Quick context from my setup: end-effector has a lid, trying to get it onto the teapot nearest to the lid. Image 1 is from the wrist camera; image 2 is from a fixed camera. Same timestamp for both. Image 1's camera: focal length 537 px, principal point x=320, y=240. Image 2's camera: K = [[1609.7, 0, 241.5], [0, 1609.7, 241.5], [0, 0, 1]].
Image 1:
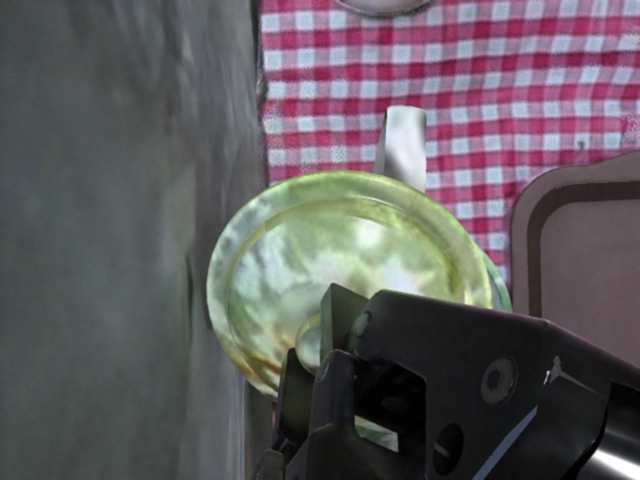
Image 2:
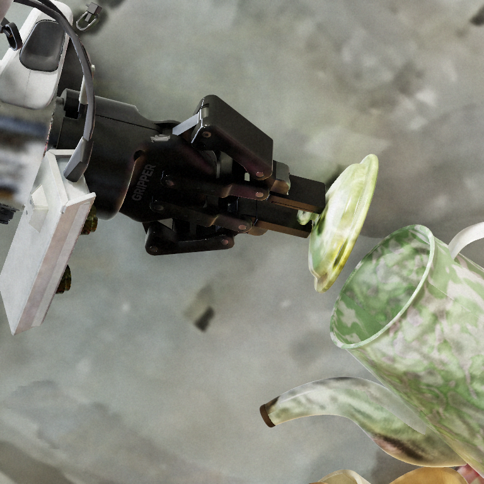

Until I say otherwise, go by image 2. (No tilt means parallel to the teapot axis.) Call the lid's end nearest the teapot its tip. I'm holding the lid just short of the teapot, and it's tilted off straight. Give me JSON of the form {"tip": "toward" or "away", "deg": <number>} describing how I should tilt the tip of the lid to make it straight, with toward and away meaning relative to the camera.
{"tip": "away", "deg": 13}

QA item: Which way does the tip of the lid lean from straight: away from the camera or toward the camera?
The tip leans 13° toward the camera.

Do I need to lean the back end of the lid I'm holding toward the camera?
Yes.

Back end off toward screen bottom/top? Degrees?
Toward screen bottom, 16°

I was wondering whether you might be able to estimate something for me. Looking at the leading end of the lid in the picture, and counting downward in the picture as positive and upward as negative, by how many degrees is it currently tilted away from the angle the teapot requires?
-16°

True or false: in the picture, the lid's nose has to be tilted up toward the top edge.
False

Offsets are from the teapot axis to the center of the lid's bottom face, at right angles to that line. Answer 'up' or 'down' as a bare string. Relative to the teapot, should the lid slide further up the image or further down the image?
down

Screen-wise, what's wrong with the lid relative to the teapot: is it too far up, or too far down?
It's too far up on the screen.

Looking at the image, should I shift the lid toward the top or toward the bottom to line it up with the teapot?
Shift it toward the bottom of the image.

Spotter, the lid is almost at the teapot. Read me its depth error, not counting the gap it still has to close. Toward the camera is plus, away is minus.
-19 mm

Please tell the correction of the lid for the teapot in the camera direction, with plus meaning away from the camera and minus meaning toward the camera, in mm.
-19 mm
